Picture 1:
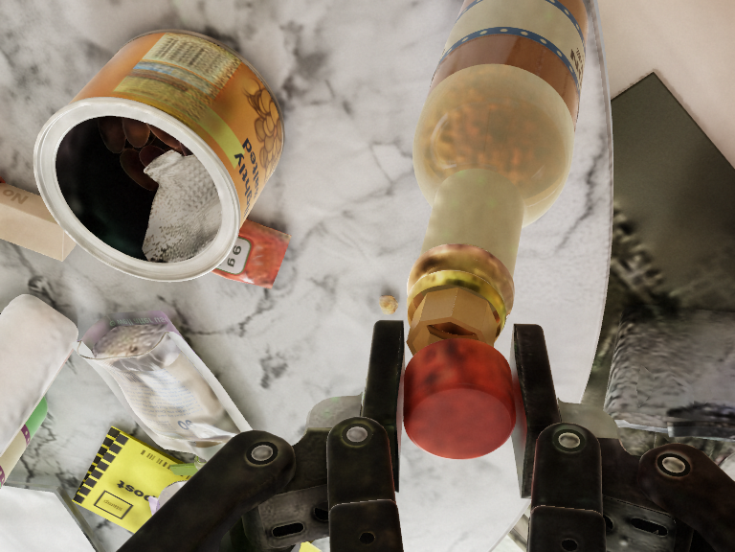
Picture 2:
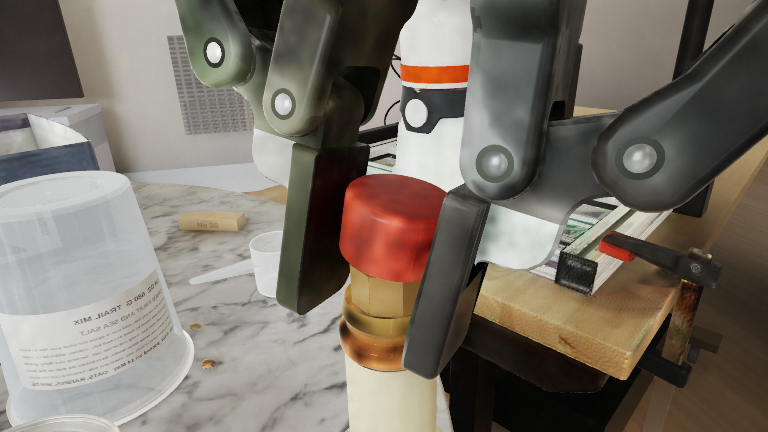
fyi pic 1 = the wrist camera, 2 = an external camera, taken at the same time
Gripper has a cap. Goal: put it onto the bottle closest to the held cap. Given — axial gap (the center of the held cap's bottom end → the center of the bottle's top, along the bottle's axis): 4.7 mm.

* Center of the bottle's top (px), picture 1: (448, 348)
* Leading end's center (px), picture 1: (457, 378)
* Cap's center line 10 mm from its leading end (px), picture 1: (459, 411)
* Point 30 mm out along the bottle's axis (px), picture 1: (424, 451)
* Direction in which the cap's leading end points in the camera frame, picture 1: [0.03, -0.62, 0.78]
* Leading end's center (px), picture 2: (392, 250)
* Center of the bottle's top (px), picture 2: (390, 258)
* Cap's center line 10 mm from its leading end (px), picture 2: (401, 210)
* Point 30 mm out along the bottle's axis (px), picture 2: (387, 133)
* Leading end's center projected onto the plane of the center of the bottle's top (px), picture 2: (393, 268)
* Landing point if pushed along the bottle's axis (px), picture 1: (460, 363)

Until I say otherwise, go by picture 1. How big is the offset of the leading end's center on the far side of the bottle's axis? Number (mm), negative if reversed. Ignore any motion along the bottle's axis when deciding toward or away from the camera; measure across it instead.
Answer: +3.7

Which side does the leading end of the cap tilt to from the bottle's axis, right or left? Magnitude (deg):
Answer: 11° left

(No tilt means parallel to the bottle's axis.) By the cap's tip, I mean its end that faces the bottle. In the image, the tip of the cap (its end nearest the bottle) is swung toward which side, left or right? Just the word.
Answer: left

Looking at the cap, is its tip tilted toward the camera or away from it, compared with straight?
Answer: away

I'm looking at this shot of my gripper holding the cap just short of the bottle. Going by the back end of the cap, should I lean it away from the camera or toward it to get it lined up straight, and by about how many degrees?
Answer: Away from the camera, 3°

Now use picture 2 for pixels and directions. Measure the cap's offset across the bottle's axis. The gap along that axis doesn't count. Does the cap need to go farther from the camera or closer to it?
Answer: Farther from the camera, by 5.0 mm.

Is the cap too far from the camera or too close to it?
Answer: Too close to the camera, by 5.0 mm.
